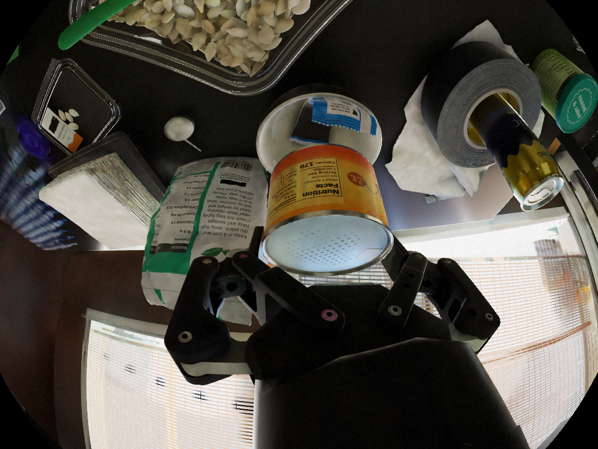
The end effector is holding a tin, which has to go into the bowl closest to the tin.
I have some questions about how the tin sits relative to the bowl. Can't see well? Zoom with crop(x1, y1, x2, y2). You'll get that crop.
crop(200, 10, 460, 270)
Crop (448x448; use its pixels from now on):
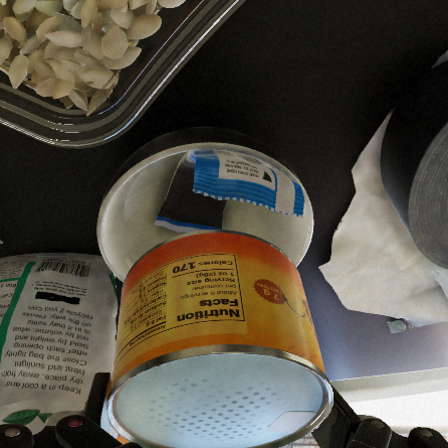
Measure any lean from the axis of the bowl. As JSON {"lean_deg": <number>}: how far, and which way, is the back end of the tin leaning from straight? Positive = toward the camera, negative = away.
{"lean_deg": 4}
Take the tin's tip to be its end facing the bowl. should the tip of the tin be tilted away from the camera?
no
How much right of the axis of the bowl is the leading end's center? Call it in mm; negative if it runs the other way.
-0.6
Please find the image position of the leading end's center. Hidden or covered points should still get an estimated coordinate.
(212, 302)
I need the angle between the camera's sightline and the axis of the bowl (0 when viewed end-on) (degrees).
42
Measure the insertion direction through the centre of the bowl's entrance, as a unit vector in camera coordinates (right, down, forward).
[-0.02, -0.87, 0.50]
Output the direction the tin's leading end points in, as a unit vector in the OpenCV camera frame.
[0.01, -0.84, 0.55]
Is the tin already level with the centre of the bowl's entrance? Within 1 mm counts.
No
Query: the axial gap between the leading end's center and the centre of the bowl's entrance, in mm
42.6
